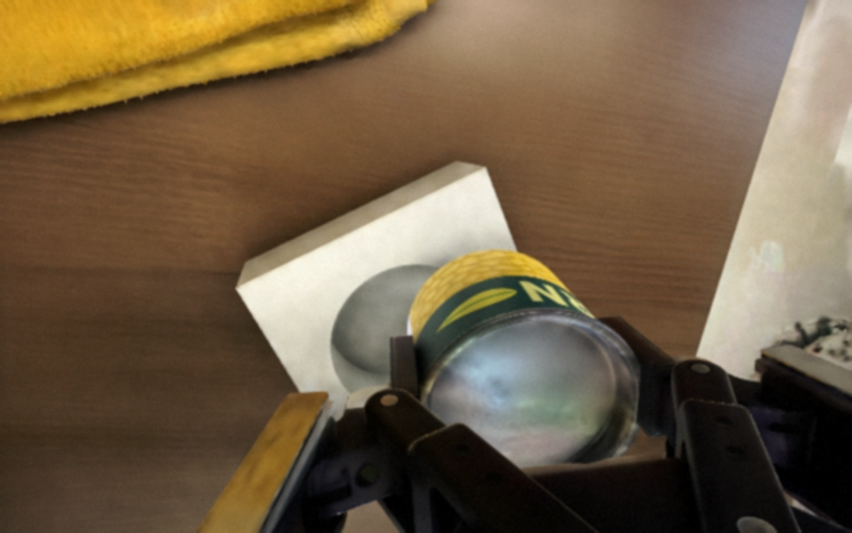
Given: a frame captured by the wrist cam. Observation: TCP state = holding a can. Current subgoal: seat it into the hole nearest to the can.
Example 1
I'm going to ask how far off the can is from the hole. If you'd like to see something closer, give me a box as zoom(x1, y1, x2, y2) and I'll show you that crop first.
zoom(240, 100, 660, 520)
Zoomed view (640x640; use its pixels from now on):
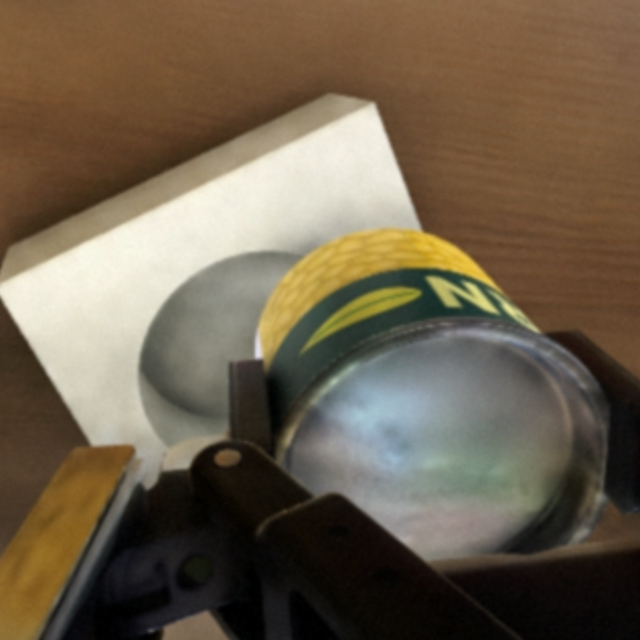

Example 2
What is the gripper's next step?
Tilt the can's tail end 9° right and 4° up in the image, pivoting on its leading end. Shift the can 27.8 mm left and 8.5 mm down in the image. Then push it straight in.

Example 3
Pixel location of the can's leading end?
[379, 346]

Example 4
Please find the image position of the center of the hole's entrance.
[261, 368]

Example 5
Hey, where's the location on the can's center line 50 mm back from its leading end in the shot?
[434, 465]

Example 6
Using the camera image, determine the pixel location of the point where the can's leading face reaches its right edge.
[500, 343]

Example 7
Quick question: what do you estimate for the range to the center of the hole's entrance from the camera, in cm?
19.9 cm

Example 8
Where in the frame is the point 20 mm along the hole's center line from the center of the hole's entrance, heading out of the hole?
[280, 402]

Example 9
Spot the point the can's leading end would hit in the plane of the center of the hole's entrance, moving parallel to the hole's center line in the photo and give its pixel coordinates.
[362, 328]
